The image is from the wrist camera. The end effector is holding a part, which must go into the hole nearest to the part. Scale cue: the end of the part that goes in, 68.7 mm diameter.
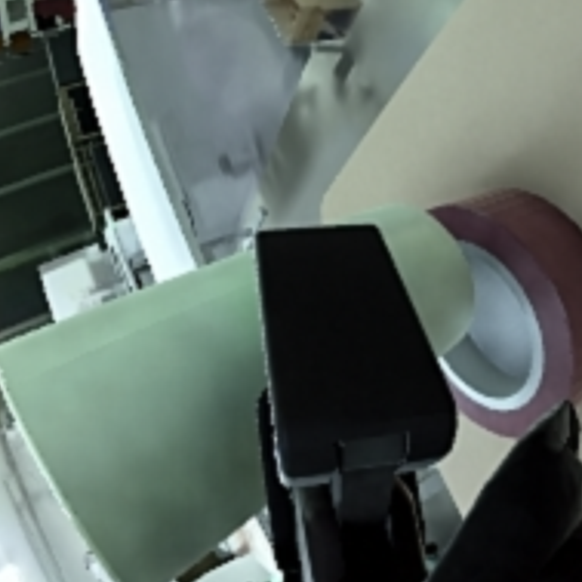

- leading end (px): (414, 277)
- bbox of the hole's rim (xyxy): [423, 252, 532, 399]
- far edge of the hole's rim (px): (434, 342)
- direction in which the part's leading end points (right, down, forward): [0.71, -0.41, 0.58]
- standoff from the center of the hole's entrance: 25.2 mm
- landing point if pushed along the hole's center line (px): (457, 258)
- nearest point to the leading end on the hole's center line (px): (432, 349)
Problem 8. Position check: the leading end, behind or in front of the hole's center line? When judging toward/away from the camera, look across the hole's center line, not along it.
in front
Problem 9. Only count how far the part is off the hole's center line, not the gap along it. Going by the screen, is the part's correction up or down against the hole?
The correction is down on the screen.
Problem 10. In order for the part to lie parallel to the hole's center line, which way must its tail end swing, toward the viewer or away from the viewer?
away
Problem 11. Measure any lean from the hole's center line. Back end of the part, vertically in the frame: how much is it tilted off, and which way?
6°, down
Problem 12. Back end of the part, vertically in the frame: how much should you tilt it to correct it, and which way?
6°, up
